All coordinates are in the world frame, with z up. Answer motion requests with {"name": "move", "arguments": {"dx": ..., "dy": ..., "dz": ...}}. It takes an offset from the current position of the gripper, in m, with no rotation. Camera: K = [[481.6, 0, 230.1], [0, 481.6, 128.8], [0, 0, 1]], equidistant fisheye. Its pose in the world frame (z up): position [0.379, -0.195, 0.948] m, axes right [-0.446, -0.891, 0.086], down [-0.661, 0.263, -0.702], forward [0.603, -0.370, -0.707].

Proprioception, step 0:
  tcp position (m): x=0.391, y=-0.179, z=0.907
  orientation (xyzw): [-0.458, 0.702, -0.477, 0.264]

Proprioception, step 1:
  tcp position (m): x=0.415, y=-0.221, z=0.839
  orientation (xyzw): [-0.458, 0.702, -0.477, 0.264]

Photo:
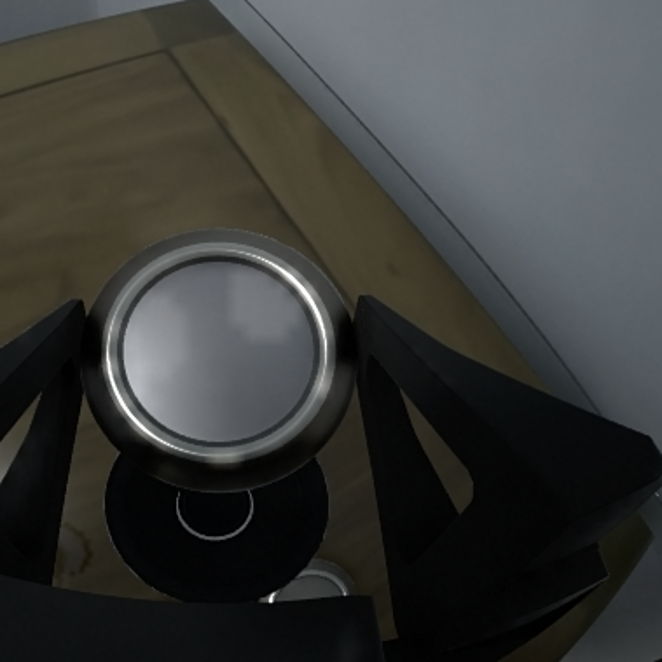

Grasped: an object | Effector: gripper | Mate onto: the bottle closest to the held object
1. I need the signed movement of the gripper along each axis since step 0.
x=0.024, y=-0.042, z=-0.068

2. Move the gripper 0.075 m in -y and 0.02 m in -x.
{"name": "move", "arguments": {"dx": -0.020, "dy": -0.075, "dz": 0.000}}

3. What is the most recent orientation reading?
[-0.458, 0.702, -0.477, 0.264]
